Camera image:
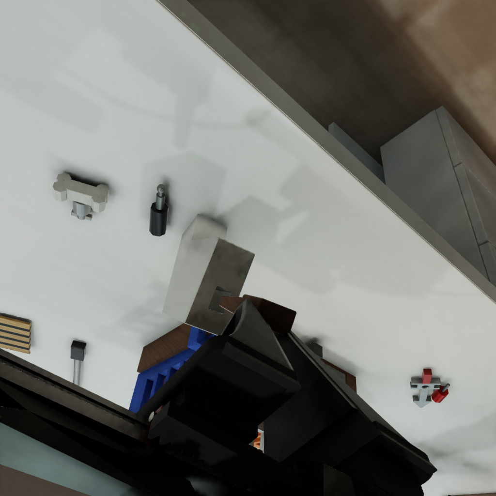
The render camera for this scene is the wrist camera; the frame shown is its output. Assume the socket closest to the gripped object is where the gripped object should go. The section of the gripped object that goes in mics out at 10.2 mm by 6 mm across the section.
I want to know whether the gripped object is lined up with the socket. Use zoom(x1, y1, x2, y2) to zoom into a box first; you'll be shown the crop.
zoom(190, 240, 290, 340)
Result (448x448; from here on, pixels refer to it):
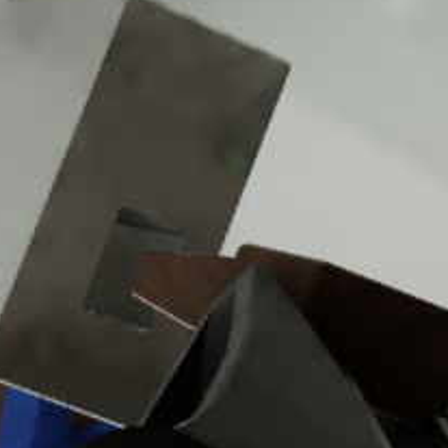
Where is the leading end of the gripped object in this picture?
(158, 279)
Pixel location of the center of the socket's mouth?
(134, 270)
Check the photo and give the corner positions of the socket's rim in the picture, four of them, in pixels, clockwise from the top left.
(120, 204), (187, 232), (147, 335), (79, 308)
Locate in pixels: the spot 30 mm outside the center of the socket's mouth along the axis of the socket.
(221, 292)
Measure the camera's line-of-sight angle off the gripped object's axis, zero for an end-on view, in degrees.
21°
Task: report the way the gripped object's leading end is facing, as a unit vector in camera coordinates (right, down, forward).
[-0.39, 0.00, 0.92]
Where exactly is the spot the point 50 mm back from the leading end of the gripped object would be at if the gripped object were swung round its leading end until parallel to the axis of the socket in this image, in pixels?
(335, 324)
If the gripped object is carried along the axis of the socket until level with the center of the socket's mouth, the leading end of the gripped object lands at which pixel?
(108, 266)
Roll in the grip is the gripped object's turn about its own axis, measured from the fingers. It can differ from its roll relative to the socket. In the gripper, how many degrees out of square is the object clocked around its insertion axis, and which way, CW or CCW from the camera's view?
11° CCW
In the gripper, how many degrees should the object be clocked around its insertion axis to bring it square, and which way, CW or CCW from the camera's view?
11° CW
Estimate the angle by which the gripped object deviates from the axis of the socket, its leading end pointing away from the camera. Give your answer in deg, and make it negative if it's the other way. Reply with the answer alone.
-1
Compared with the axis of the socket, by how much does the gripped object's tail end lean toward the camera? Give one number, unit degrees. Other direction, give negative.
-1
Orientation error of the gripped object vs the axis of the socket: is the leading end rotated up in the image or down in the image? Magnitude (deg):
Up, 1°
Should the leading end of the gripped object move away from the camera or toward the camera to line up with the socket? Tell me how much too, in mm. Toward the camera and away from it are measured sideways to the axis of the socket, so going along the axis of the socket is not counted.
Away, 3.5 mm
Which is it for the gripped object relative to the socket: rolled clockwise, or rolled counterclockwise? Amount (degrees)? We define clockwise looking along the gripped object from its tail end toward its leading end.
Counterclockwise, 1°
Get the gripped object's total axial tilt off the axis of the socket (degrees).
1°
